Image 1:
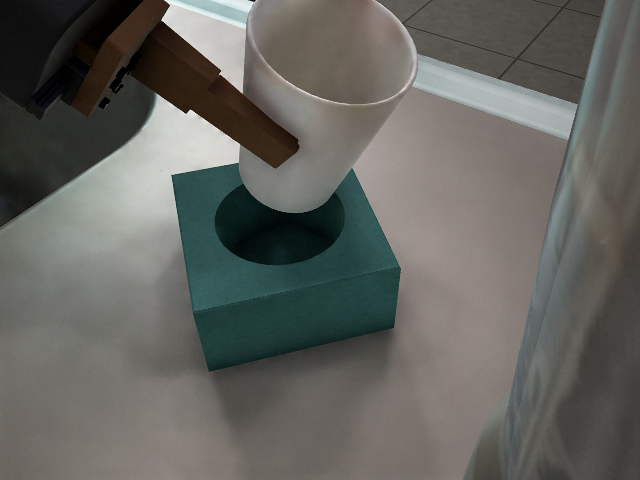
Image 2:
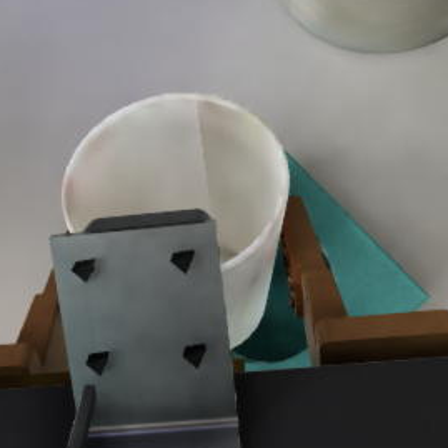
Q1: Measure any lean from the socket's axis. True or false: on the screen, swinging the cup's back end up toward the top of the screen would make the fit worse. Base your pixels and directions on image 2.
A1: True

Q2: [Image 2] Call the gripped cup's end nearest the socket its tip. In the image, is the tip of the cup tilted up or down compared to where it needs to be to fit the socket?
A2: down

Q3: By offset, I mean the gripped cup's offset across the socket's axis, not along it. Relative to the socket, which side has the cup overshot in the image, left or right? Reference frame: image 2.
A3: Left

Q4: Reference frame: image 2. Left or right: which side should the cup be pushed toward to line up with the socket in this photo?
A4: right

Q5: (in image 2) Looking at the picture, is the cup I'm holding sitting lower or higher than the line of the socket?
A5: lower

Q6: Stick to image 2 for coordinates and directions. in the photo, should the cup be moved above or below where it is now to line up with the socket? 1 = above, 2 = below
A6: 1

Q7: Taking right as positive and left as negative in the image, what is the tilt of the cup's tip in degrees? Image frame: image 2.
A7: -4°

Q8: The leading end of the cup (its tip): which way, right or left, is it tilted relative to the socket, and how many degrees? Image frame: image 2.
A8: Left, 4°

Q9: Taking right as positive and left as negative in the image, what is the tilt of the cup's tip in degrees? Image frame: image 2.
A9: -4°
